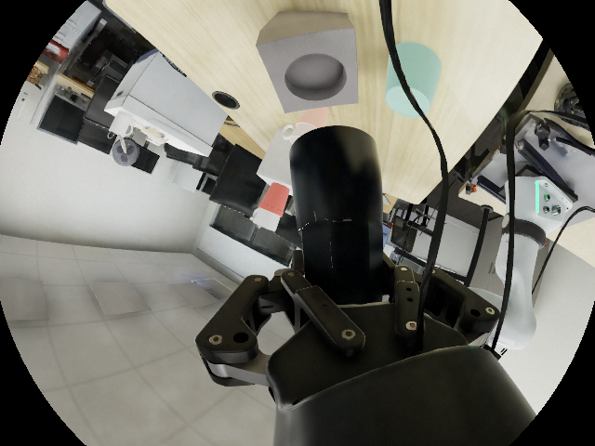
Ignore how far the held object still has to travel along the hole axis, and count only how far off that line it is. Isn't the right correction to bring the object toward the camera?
No
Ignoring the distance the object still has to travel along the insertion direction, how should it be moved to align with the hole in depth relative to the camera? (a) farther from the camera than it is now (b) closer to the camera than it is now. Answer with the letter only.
a
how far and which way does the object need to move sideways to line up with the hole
7.7 mm left
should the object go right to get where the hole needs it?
no
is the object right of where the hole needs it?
yes
